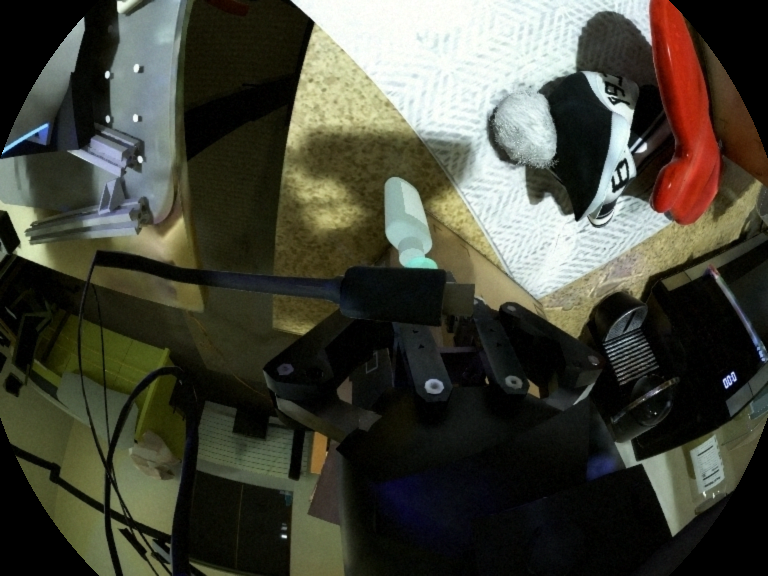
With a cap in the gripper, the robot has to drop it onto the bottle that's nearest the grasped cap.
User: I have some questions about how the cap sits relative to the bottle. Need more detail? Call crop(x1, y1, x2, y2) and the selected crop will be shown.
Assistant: crop(360, 200, 460, 300)
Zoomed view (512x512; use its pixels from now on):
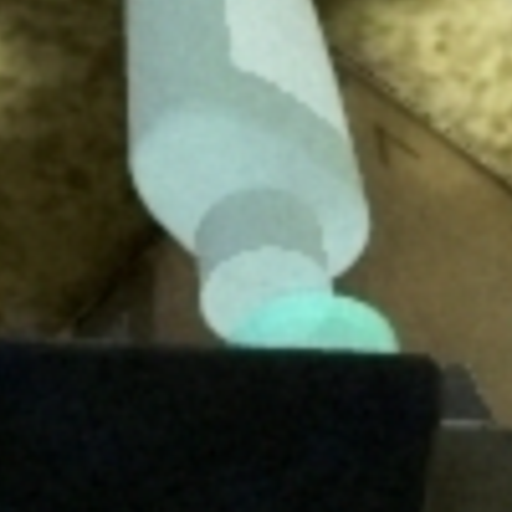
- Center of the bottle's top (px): [267, 299]
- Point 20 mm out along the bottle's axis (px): [281, 405]
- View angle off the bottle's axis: 41°
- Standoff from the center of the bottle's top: 12.7 mm
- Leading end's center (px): [309, 359]
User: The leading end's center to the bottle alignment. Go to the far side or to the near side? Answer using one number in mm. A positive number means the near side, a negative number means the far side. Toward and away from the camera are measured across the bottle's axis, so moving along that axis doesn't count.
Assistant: -0.1
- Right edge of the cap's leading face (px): [397, 346]
